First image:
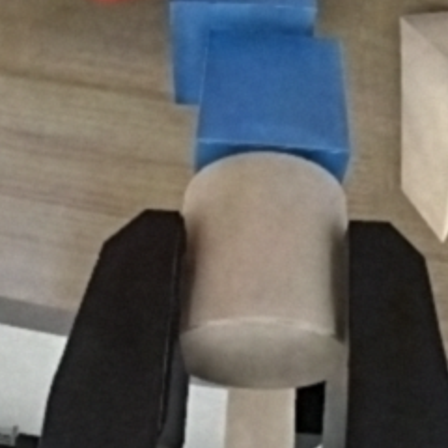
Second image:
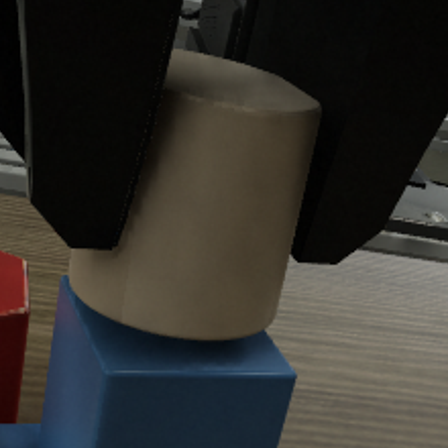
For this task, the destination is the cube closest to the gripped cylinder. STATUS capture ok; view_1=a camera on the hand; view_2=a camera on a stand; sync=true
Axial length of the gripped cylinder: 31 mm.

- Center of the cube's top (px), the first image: (266, 194)
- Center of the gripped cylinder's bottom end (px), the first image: (265, 202)
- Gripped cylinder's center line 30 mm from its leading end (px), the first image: (258, 356)
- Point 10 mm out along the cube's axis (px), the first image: (265, 240)
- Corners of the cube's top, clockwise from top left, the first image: (193, 139), (353, 151), (325, 238), (193, 229)
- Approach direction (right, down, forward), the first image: [0.08, -0.79, 0.61]
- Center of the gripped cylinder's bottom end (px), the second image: (174, 296)
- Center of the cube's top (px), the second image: (176, 322)
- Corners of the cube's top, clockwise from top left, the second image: (58, 271), (233, 282), (301, 375), (104, 372)
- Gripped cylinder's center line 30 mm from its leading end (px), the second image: (211, 80)
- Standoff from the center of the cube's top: 3.1 mm
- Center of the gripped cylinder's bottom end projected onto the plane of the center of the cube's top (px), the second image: (170, 315)
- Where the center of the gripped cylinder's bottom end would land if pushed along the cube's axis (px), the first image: (265, 188)

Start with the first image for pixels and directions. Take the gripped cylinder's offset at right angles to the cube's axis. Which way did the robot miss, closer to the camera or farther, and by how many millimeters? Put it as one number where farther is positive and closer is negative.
-2.0 mm

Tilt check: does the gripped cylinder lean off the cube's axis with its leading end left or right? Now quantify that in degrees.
0°

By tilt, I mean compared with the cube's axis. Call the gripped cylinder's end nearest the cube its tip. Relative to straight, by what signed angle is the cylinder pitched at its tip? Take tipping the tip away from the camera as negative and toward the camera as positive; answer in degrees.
-2°

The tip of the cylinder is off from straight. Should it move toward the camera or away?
toward

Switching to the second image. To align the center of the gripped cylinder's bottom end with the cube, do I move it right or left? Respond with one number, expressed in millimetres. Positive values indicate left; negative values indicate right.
-1.0
